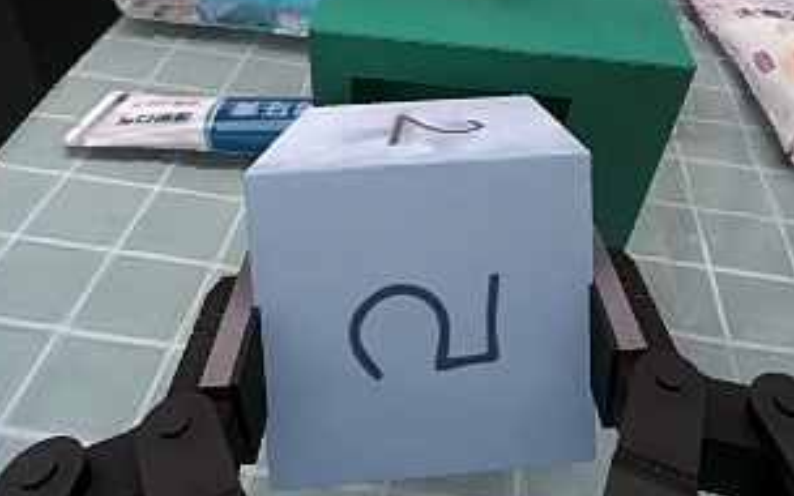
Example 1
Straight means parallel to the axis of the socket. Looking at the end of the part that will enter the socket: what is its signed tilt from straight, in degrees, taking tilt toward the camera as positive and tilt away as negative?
-30°

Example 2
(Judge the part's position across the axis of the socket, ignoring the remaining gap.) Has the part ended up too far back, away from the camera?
No

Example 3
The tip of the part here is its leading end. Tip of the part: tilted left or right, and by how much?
Left by 3°

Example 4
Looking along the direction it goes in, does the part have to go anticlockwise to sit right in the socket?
No

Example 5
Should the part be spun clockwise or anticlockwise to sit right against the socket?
clockwise

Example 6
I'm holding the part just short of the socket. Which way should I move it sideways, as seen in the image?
Right.

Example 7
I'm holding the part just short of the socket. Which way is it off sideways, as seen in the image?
Left.
